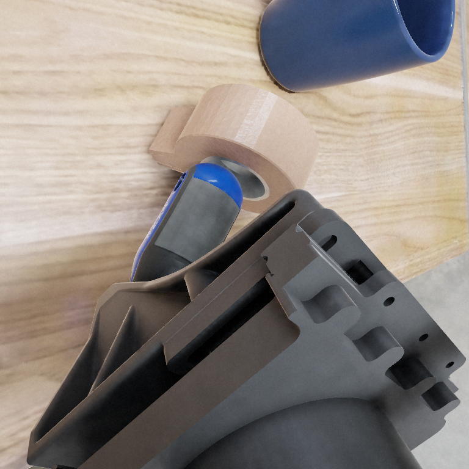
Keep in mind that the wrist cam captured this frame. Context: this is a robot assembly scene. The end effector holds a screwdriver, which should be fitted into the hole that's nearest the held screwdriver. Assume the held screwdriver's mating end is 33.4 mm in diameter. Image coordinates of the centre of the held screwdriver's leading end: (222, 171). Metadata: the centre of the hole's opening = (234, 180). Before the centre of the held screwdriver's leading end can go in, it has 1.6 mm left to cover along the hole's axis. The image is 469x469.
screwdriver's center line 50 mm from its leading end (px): (176, 256)
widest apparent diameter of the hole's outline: 66 px
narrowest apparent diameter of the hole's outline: 28 px
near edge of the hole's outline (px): (241, 166)
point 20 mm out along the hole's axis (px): (219, 212)
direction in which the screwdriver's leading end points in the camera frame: [0.42, -0.85, 0.31]
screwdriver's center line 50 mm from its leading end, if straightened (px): (179, 258)
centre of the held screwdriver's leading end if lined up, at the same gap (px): (233, 182)
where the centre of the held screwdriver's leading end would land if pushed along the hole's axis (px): (223, 169)
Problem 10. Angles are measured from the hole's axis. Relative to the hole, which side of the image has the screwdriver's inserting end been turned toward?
Right
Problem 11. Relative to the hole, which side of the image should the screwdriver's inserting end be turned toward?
Left
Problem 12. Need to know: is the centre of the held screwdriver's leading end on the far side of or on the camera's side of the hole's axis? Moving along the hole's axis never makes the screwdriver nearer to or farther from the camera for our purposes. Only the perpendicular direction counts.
camera's side
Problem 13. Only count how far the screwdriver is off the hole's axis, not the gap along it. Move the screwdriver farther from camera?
Yes
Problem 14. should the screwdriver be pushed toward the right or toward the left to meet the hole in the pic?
toward the right
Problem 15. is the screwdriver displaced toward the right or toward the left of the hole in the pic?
toward the left
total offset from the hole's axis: 9.5 mm
